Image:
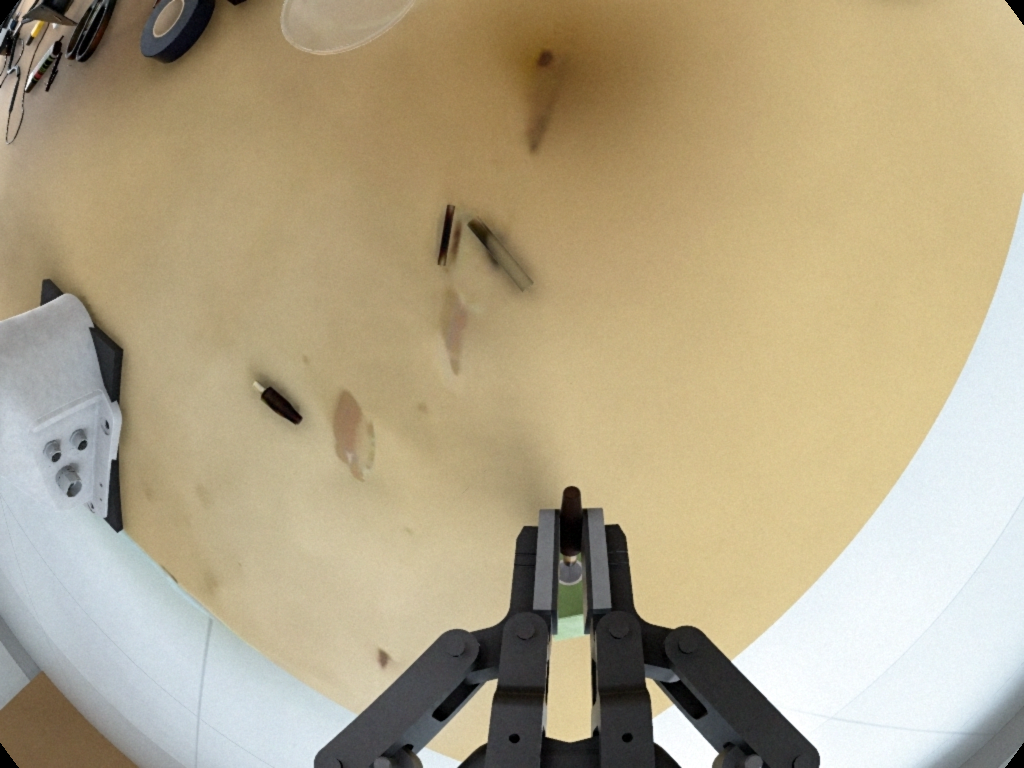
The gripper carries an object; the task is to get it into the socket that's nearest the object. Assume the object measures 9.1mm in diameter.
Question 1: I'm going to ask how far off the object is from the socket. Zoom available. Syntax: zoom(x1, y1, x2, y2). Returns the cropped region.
zoom(460, 470, 630, 640)
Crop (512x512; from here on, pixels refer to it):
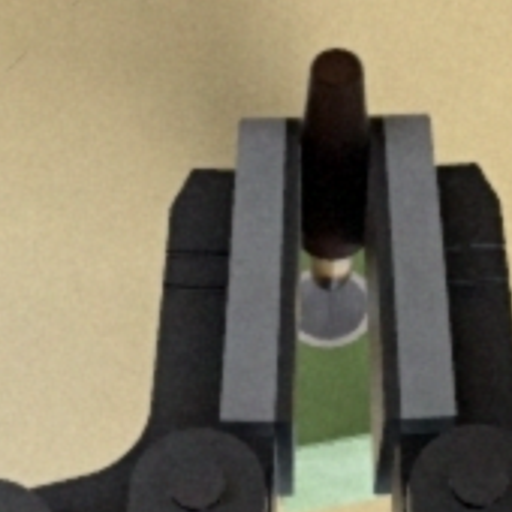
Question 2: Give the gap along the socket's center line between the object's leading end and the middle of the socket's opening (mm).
24.1 mm
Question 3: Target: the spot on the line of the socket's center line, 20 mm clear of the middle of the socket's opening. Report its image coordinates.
(330, 238)
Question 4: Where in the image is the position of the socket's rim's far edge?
(329, 272)
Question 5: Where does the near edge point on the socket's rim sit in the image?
(327, 340)
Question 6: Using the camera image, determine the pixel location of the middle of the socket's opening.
(328, 305)
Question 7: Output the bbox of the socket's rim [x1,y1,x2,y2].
[289, 272, 367, 339]
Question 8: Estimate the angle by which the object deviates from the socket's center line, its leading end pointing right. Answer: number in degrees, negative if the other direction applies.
0
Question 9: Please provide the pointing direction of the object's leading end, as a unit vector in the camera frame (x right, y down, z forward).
[0.09, 0.80, 0.60]
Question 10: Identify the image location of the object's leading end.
(330, 274)
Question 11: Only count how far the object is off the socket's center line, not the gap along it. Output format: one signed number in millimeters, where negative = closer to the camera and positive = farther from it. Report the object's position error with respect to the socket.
-7.9
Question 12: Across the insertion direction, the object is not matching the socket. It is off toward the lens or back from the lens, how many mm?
Toward the lens, 7.9 mm.
